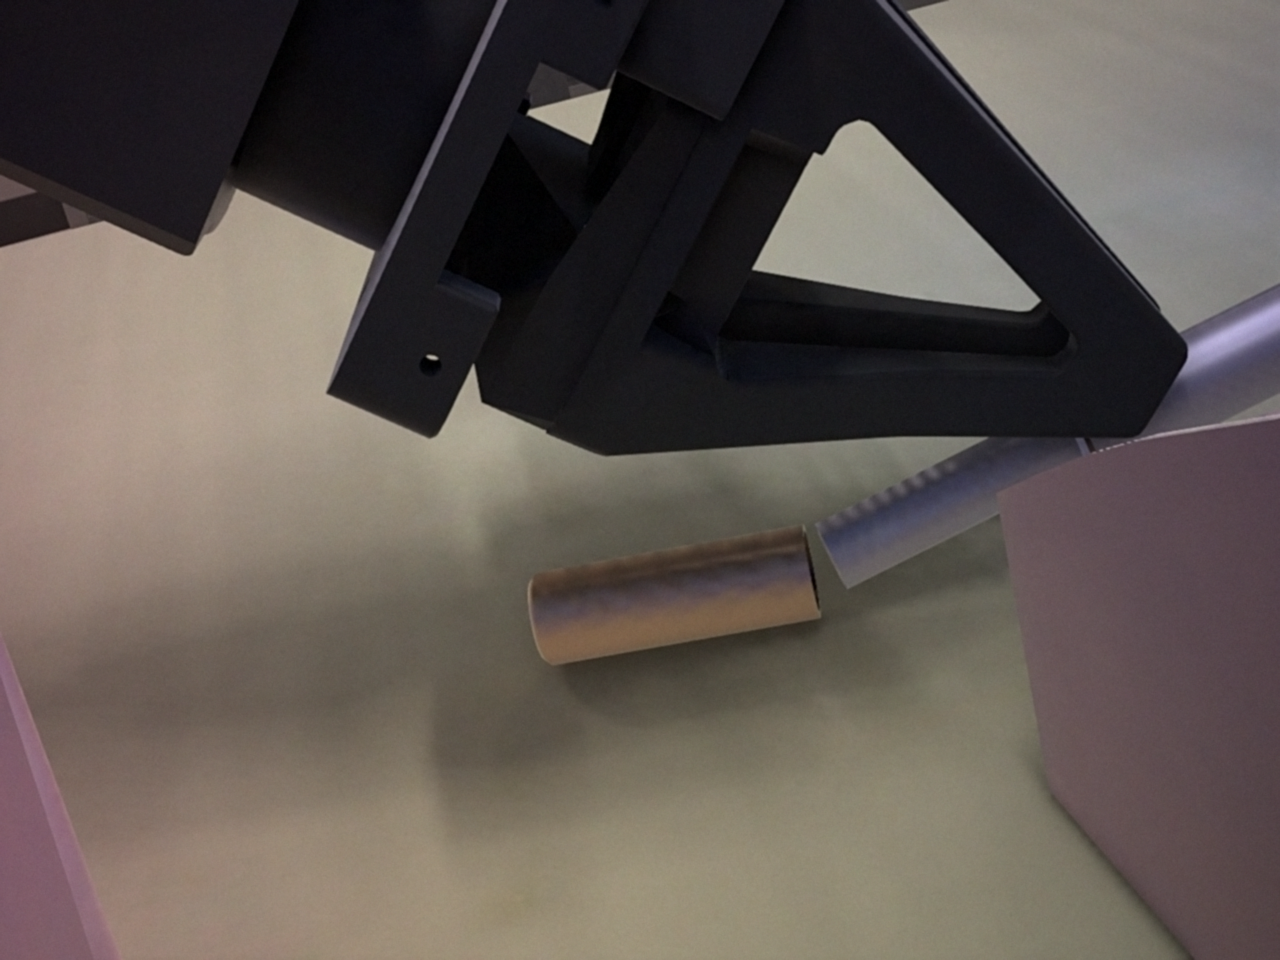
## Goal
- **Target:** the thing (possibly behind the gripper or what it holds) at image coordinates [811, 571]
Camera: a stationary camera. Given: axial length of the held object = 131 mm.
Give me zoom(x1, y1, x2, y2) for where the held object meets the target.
zoom(690, 390, 1060, 760)
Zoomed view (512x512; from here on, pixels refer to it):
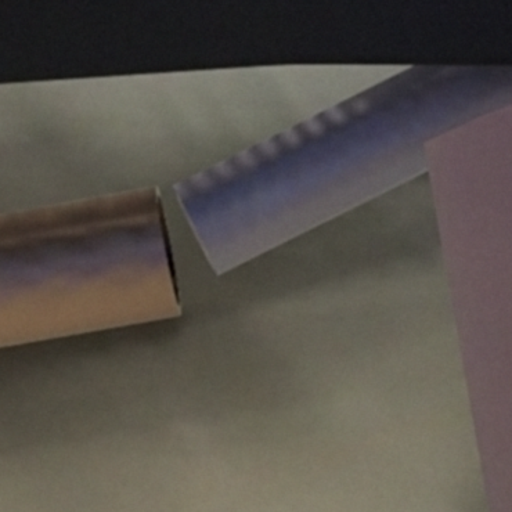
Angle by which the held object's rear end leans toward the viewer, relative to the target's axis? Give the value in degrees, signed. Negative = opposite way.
-5
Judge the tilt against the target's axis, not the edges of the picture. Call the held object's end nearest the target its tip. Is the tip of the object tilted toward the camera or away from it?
toward
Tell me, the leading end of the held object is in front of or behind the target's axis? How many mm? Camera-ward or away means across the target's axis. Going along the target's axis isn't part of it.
Unclear from this view: somewhere between 5.0 mm in front and 5.0 mm behind. A closer look or another angle would help.
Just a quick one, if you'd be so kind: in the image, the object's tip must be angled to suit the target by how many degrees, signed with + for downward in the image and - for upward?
-16°
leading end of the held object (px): [194, 231]
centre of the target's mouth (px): [168, 250]
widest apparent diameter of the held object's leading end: 100 px
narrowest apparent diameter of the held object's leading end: 4 px
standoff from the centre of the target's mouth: 2.9 mm
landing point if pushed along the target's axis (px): [165, 236]
